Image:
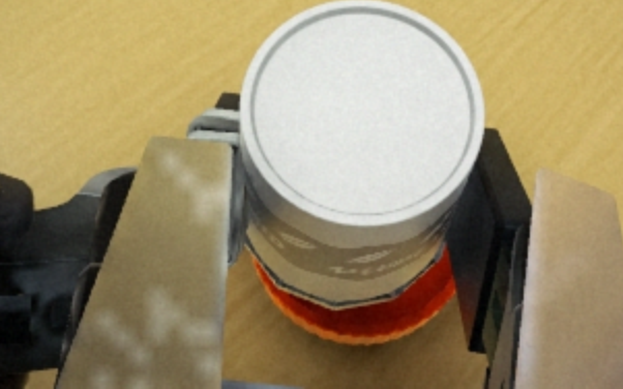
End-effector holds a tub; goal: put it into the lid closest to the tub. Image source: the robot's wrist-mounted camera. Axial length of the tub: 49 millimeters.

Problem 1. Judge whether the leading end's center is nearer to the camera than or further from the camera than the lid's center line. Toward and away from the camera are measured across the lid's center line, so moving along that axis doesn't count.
nearer
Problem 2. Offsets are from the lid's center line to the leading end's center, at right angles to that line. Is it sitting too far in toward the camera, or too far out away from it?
Too far in toward the camera
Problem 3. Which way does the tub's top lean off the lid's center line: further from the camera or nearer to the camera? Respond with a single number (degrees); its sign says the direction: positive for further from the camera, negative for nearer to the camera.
-8
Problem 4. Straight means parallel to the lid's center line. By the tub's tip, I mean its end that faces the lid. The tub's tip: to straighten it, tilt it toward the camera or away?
Toward, by 8°.
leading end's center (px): (346, 196)
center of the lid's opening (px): (362, 219)
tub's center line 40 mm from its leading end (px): (359, 126)
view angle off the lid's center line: 23 degrees
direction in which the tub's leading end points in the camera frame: [-0.09, 0.45, 0.89]
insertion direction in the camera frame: [-0.10, 0.57, 0.82]
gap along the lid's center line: 15 mm
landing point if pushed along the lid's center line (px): (341, 224)
